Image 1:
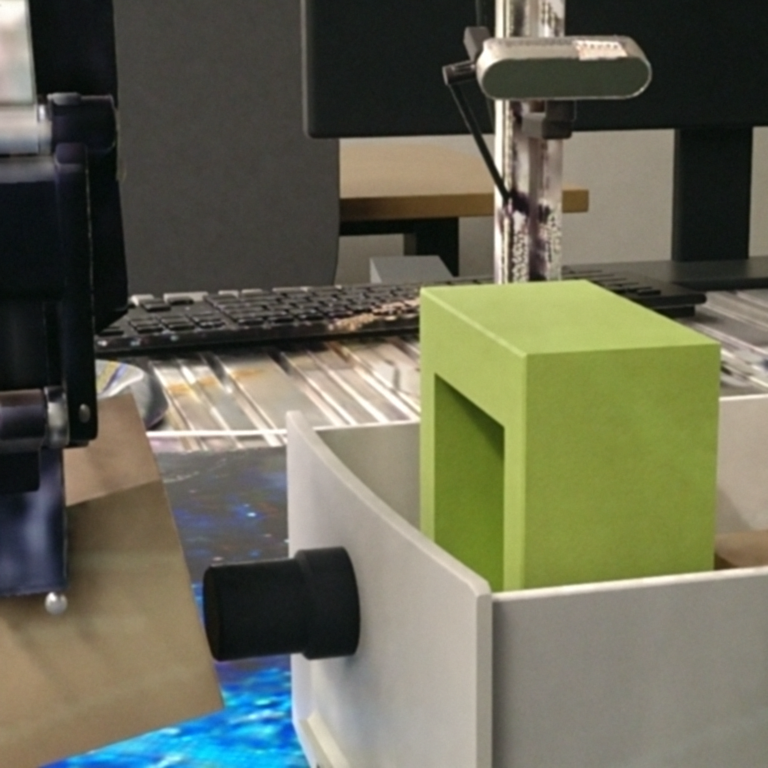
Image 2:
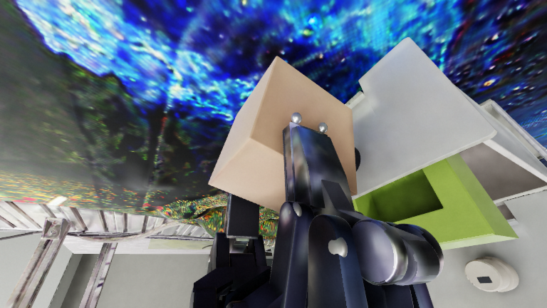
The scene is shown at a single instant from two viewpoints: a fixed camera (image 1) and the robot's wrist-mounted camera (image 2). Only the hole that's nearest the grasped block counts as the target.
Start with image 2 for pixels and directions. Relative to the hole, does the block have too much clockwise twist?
Yes.
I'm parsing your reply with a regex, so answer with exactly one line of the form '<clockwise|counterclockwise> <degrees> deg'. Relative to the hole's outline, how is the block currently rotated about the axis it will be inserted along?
clockwise 6.4 deg
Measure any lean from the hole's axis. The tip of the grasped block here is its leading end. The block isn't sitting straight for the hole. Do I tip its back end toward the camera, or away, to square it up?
Toward
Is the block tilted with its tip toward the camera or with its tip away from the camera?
It's tilted 7.5° with its tip toward the camera.
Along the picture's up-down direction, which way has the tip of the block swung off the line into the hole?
Downward
